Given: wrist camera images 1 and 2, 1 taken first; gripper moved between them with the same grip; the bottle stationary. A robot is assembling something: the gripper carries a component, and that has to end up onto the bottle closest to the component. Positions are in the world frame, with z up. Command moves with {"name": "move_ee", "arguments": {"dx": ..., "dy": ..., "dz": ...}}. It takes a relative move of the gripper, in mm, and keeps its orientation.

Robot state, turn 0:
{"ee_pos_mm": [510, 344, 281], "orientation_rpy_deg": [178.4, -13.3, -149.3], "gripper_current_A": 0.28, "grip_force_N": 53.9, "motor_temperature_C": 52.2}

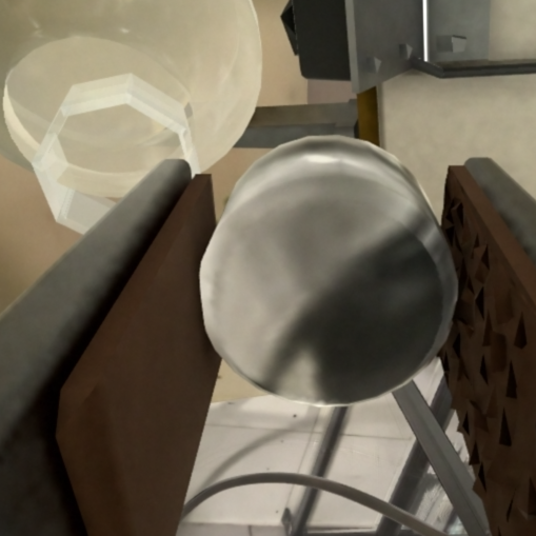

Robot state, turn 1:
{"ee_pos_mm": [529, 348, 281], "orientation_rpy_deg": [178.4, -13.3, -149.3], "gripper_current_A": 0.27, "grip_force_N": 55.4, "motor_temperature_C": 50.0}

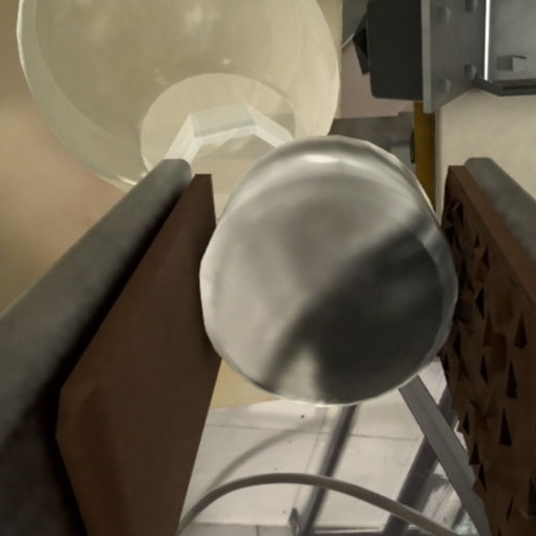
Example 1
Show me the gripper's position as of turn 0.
[510, 344, 281]

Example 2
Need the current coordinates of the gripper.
[529, 348, 281]
